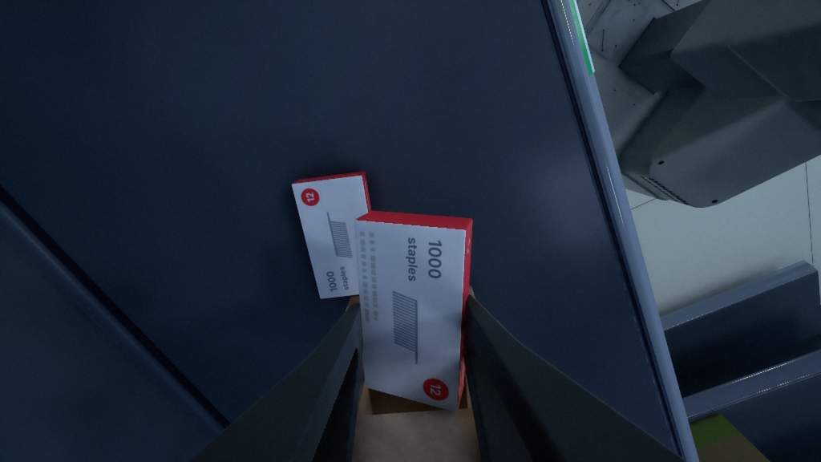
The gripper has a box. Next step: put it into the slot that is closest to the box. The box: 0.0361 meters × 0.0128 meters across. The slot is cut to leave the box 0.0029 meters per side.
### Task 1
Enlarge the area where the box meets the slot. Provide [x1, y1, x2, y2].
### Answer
[290, 160, 570, 440]
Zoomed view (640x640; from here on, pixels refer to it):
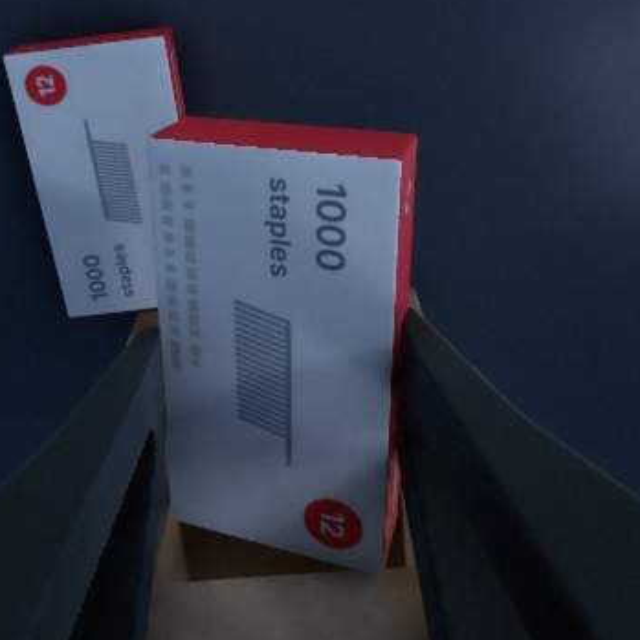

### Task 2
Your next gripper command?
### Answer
Tilt the box's back end 6 degrees to the left, pivoting on its leading end. Turn it 18 degrees anticlockwise, as seen from its back end. Then guide it straight in.

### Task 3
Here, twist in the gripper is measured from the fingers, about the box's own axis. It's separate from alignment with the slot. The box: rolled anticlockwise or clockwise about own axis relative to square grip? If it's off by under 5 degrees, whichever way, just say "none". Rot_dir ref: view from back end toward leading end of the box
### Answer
Clockwise

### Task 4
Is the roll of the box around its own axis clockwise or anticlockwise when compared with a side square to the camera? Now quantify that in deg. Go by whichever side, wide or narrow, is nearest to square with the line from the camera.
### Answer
Clockwise, 19 degrees

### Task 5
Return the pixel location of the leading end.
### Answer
(284, 518)

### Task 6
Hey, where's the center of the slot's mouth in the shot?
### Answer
(284, 527)

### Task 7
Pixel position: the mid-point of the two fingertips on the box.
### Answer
(277, 345)

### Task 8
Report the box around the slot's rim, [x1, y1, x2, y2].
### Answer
[153, 477, 417, 584]

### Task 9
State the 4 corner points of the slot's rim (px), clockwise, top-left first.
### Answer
(171, 494), (400, 477), (417, 566), (153, 584)

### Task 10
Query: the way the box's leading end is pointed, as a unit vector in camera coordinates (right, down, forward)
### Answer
[0.01, 0.95, 0.30]

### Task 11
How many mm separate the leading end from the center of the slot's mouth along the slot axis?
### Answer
2.1 mm

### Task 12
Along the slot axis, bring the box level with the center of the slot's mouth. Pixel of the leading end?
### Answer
(285, 528)
